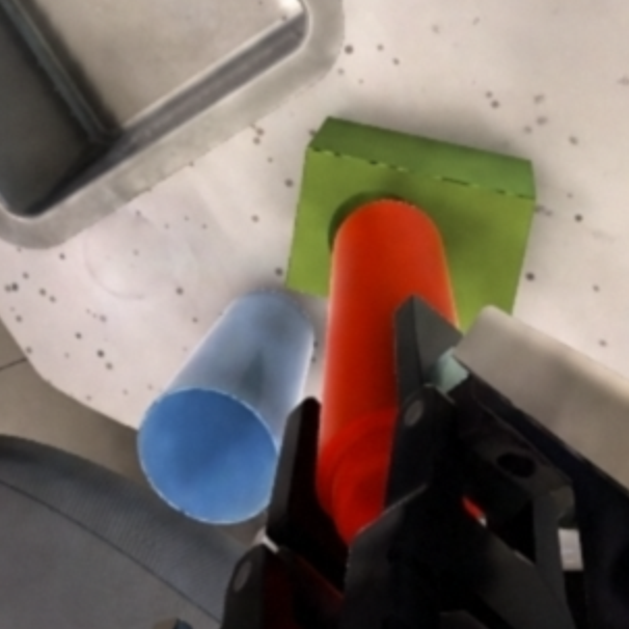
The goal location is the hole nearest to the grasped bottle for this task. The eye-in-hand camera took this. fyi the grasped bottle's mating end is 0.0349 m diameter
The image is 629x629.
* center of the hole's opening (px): (378, 241)
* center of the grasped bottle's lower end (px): (387, 250)
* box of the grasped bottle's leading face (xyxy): [333, 198, 441, 300]
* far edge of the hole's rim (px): (365, 287)
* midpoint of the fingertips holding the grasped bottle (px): (378, 370)
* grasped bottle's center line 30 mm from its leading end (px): (392, 303)
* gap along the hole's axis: 16.6 mm
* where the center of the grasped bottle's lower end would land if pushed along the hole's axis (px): (394, 225)
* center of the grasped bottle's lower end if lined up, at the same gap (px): (370, 266)
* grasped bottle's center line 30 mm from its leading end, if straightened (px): (372, 304)
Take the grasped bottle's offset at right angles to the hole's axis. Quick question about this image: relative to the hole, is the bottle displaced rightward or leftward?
It's displaced rightward.
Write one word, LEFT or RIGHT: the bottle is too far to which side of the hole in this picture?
RIGHT
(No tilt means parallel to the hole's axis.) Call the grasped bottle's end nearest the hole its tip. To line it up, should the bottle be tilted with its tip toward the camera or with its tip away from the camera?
Tilt it 4° with its tip toward the camera.
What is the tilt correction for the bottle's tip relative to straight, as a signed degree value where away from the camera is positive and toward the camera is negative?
-4°
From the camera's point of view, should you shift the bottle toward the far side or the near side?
The far side
